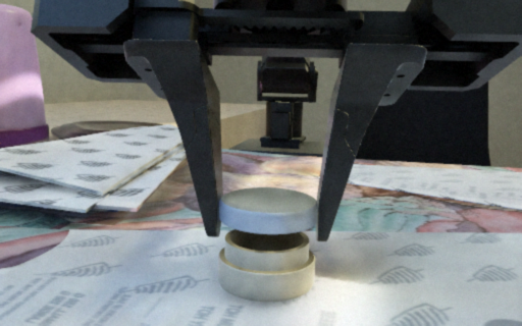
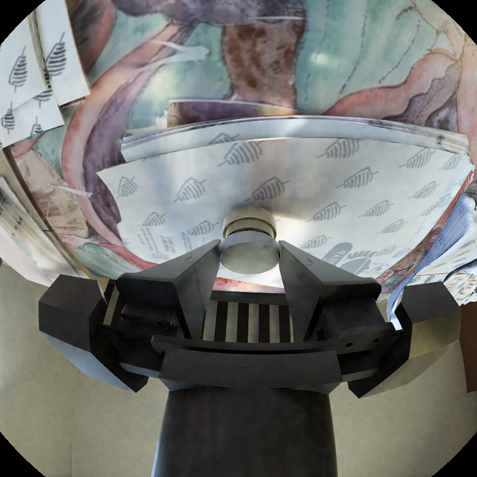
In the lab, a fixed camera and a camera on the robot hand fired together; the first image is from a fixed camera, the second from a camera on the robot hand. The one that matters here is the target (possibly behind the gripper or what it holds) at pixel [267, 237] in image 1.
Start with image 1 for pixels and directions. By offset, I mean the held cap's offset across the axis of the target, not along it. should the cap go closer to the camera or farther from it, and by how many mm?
closer to the camera, 2.9 mm
